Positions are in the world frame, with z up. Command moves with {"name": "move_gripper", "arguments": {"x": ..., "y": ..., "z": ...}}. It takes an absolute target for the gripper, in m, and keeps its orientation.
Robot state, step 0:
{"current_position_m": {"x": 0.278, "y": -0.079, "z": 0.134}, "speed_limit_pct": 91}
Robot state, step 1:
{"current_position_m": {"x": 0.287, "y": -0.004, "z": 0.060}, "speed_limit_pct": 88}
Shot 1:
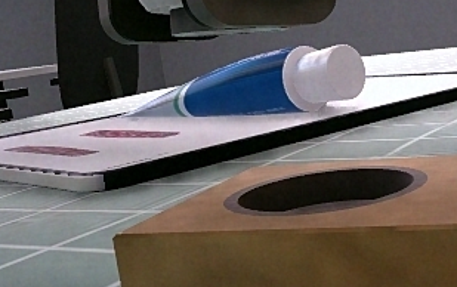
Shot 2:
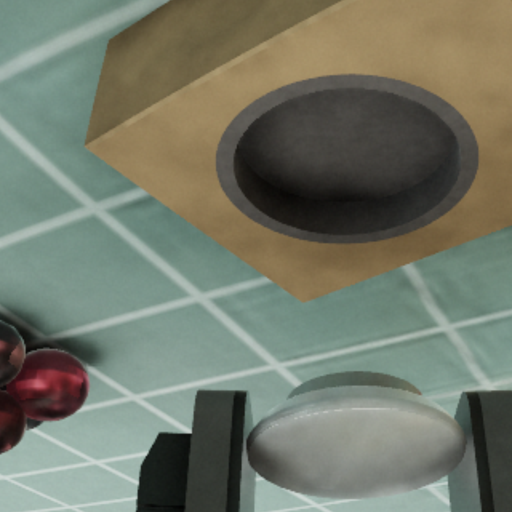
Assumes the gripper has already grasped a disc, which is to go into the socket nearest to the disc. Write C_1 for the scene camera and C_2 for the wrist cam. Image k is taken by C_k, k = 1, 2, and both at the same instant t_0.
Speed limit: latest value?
88%
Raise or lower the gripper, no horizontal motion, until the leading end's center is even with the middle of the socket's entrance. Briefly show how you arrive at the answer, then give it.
Now at {"x": 0.287, "y": -0.004, "z": 0.060}
Move by {"x": 0.000, "y": 0.000, "z": -0.030}
x: 0.287 + 0.000 = 0.287
y: -0.004 + 0.000 = -0.004
z: 0.060 - 0.030 = 0.030
Answer: {"name": "move_gripper", "arguments": {"x": 0.287, "y": -0.004, "z": 0.030}}
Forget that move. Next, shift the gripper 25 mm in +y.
{"name": "move_gripper", "arguments": {"x": 0.287, "y": 0.021, "z": 0.060}}
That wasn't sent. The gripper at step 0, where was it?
{"x": 0.278, "y": -0.079, "z": 0.134}
